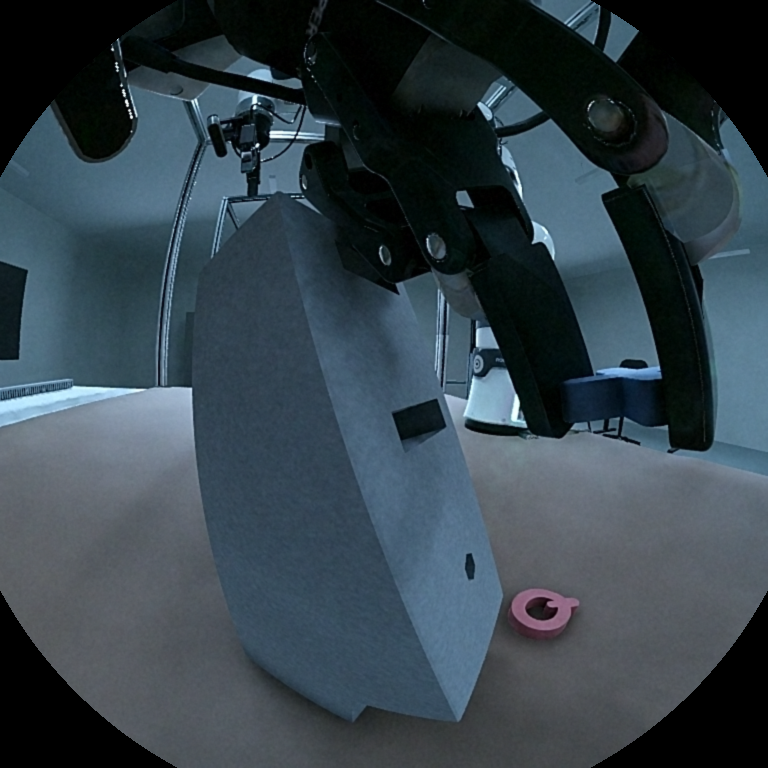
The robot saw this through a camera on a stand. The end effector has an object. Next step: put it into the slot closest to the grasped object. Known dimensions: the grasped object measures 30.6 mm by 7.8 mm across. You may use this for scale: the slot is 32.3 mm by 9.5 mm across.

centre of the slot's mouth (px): (424, 420)
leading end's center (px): (561, 402)
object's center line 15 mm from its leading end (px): (626, 392)
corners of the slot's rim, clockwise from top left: (391, 411), (437, 398), (446, 427), (404, 453)
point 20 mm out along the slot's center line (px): (496, 396)
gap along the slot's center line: 34.2 mm
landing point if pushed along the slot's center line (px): (416, 448)

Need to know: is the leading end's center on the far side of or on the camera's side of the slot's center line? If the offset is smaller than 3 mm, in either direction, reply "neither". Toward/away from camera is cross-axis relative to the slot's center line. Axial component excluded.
camera's side

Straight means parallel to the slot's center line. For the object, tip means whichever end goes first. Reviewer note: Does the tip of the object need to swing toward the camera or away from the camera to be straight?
The tip needs to swing 7° away from the camera.

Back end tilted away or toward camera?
away

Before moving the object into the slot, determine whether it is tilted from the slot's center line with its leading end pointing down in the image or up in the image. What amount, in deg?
11° up

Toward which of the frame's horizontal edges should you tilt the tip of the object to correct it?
Toward the bottom edge

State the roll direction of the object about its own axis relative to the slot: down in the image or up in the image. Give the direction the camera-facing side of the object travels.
down
